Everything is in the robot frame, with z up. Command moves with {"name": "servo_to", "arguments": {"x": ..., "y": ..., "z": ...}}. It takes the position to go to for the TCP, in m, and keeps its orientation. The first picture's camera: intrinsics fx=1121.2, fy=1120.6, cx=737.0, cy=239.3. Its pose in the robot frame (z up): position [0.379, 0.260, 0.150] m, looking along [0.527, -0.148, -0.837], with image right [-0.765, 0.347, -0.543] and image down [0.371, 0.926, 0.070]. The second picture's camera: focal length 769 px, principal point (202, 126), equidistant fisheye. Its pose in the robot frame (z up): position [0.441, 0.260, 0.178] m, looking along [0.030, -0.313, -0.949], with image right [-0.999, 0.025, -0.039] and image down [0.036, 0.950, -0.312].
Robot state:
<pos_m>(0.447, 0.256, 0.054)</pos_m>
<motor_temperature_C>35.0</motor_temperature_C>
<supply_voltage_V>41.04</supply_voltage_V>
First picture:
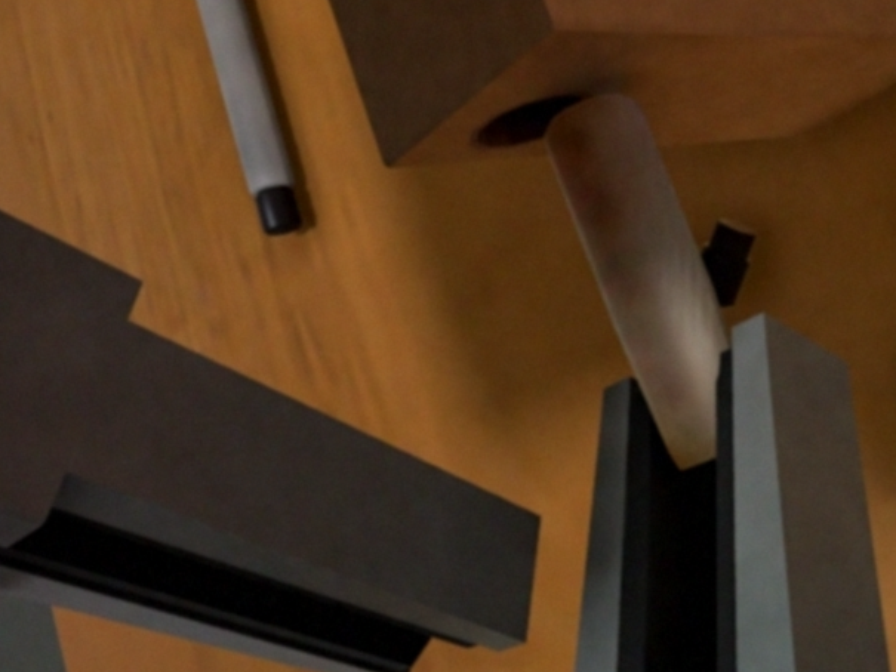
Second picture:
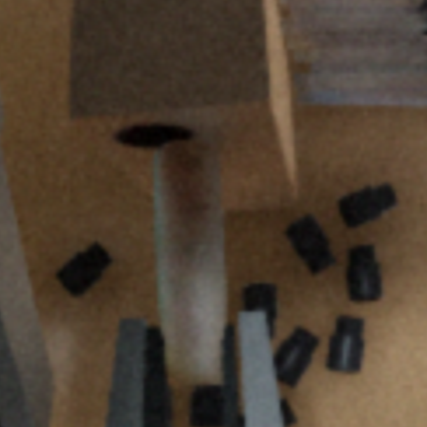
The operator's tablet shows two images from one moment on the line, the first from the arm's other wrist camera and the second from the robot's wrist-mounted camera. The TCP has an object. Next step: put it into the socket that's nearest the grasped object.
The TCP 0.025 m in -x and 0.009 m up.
{"name": "servo_to", "arguments": {"x": 0.422, "y": 0.256, "z": 0.063}}
